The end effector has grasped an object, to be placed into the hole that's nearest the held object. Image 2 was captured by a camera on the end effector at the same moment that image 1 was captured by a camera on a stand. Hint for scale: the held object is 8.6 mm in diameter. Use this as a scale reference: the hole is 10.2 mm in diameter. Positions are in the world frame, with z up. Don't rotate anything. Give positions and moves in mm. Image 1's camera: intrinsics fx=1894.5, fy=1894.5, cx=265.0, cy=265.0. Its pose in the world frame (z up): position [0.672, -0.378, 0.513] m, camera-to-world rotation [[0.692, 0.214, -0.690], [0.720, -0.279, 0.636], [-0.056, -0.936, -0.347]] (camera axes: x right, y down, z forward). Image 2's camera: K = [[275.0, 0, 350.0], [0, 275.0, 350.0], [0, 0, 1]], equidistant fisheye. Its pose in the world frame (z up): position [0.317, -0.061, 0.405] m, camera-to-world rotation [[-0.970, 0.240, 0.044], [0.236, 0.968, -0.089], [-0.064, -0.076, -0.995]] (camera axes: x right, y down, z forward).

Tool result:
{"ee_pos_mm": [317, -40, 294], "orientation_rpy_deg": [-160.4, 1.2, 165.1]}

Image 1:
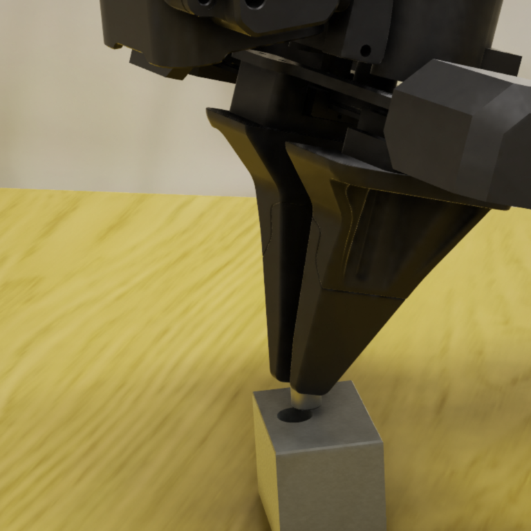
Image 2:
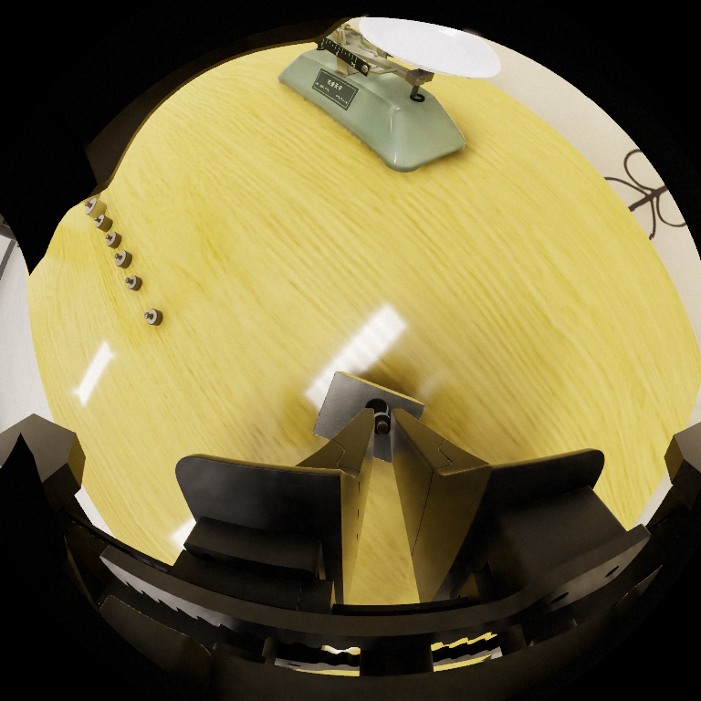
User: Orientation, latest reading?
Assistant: [-160.4, 1.2, 165.1]
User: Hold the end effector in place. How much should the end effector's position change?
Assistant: [0, 0, 0]
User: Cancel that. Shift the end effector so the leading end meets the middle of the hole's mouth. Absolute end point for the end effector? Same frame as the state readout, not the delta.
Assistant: [318, -45, 293]
